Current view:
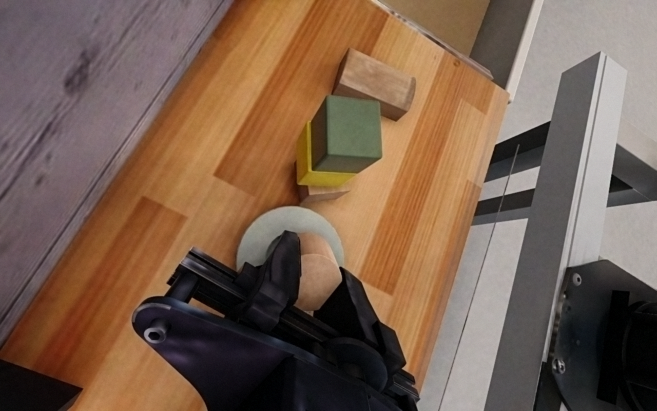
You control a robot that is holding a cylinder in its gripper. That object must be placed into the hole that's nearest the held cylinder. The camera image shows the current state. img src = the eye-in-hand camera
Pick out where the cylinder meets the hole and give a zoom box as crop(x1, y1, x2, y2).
crop(230, 190, 380, 340)
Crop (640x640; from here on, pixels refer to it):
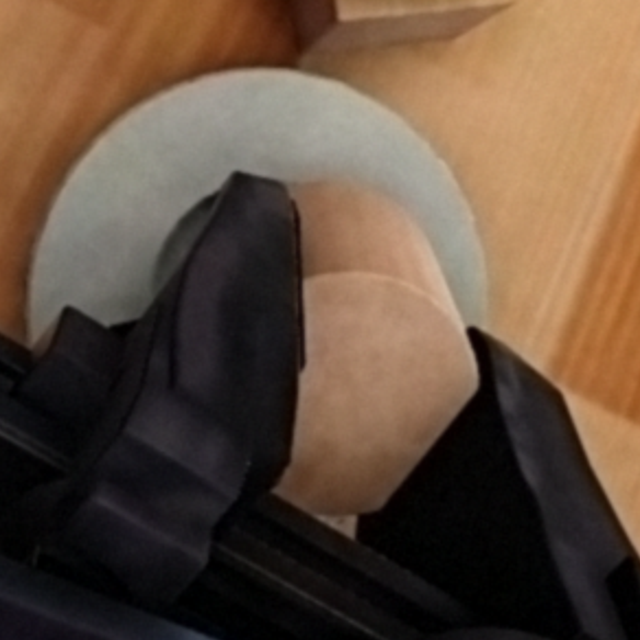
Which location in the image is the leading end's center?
(325, 286)
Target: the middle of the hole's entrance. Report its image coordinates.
(269, 297)
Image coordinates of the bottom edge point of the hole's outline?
(266, 420)
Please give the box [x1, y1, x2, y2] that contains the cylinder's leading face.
[210, 180, 437, 387]
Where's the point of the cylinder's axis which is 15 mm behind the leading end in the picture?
(334, 341)
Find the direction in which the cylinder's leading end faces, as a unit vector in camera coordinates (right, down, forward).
[-0.14, -0.25, 0.96]
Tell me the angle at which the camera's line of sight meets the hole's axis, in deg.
11
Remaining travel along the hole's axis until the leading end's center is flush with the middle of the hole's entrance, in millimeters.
Unclear when looking along the axis: probably 0 to 14 mm. A look from the side would settle it.
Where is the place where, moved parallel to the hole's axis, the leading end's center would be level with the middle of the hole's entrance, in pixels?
(308, 286)
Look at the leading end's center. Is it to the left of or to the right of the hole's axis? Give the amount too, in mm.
5.3 mm right
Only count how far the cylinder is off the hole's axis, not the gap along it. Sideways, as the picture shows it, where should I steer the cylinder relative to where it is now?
Further left
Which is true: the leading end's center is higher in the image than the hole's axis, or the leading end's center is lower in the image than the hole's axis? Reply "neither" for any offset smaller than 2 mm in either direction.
neither
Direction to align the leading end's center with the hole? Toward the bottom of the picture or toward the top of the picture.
Down
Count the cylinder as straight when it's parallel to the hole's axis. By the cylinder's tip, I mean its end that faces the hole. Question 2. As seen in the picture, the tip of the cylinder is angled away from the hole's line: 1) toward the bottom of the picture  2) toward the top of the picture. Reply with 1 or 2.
2
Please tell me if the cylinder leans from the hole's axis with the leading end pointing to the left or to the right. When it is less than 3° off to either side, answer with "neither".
Right
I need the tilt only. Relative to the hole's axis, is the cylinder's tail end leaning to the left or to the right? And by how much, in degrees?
8° left
